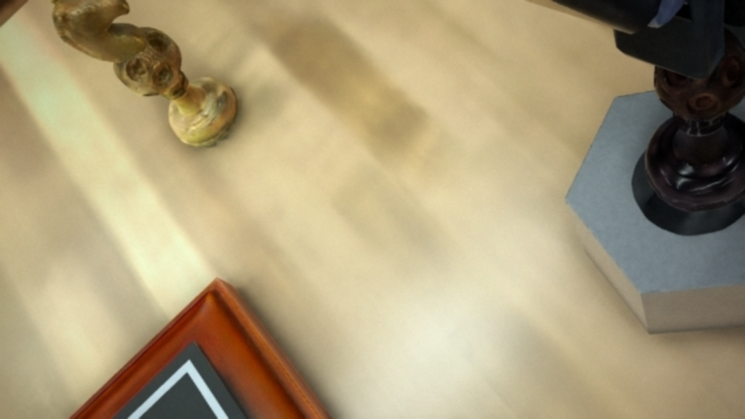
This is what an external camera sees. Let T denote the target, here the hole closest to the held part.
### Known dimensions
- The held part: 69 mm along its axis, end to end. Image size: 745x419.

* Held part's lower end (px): x=701, y=168
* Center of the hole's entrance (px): x=692, y=181
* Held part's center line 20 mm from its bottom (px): x=699, y=128
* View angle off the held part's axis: 30 degrees
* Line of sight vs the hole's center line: 22 degrees
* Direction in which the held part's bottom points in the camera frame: [0.35, 0.46, 0.81]
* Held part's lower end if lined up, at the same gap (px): x=692, y=178

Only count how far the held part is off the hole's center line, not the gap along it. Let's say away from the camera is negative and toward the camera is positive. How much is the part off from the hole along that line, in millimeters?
-3 mm

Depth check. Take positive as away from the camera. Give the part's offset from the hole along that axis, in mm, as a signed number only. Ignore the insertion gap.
+3

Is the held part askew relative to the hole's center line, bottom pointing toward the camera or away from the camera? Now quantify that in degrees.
7 degrees toward

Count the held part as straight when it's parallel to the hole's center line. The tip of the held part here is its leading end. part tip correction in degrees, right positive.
-2

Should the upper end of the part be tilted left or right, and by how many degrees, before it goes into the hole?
Right, 2 degrees
